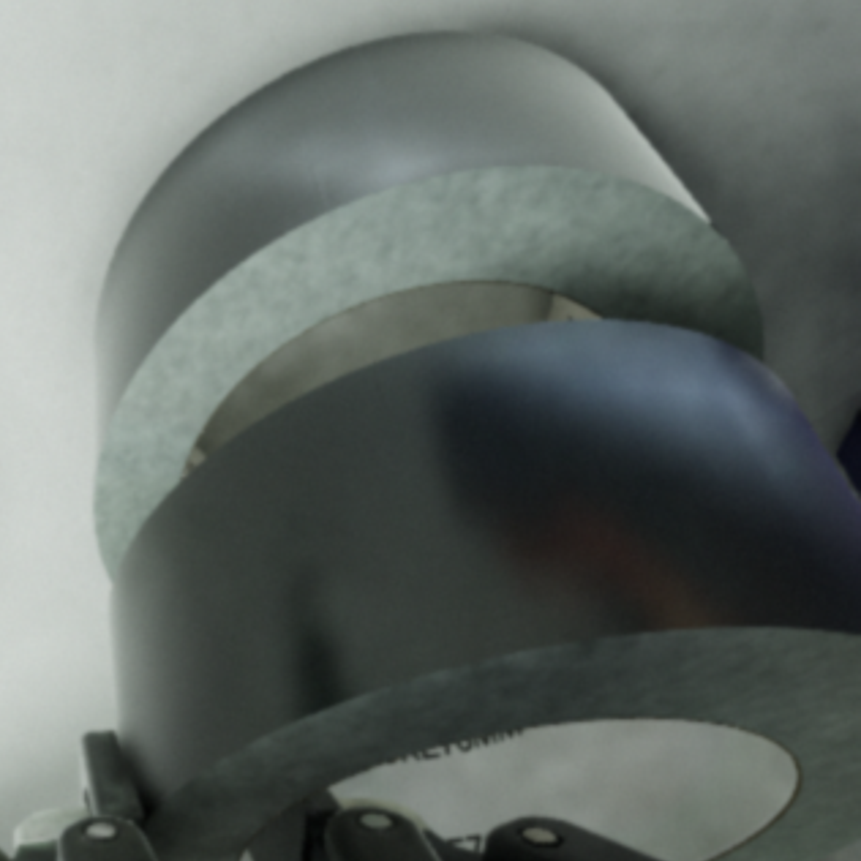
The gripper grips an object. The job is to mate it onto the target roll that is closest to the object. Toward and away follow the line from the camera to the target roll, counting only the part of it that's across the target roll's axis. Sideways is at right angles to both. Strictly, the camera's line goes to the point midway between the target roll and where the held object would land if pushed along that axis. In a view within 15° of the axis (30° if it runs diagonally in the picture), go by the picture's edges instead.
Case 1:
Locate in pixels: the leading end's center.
[417, 593]
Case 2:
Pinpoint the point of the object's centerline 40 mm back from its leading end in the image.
[472, 786]
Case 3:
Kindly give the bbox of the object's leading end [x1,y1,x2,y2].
[106, 317, 804, 746]
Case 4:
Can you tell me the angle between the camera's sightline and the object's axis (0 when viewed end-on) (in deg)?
55°
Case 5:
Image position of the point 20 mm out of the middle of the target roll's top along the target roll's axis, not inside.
[418, 573]
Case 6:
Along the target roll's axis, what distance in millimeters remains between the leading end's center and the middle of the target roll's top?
12 mm
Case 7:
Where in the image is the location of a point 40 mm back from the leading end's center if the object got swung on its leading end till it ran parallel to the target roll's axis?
[469, 772]
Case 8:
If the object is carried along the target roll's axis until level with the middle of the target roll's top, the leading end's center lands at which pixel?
[403, 548]
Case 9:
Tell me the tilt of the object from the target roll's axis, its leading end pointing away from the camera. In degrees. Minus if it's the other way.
-7
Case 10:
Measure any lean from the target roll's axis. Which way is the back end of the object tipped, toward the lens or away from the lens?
Away from the lens
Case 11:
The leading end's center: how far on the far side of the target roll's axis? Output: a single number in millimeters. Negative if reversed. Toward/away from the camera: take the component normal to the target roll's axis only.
+13
